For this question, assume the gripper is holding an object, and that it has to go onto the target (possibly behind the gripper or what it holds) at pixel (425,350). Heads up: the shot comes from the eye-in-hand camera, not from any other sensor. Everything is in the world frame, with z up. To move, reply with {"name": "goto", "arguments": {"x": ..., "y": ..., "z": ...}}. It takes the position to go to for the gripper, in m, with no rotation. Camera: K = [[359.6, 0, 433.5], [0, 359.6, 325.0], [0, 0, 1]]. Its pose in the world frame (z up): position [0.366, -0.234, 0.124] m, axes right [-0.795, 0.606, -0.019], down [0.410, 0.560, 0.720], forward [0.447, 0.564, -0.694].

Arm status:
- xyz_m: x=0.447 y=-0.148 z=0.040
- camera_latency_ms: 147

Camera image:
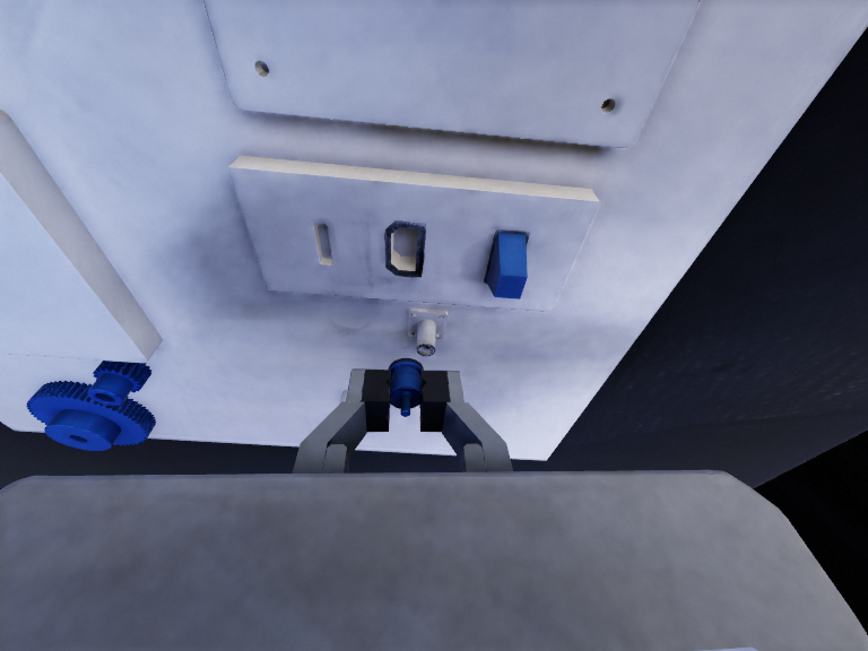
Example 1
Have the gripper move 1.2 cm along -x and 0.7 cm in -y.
{"name": "goto", "arguments": {"x": 0.435, "y": -0.155, "z": 0.040}}
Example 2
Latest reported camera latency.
147 ms
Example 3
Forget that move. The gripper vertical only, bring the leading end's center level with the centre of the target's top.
{"name": "goto", "arguments": {"x": 0.447, "y": -0.148, "z": 0.027}}
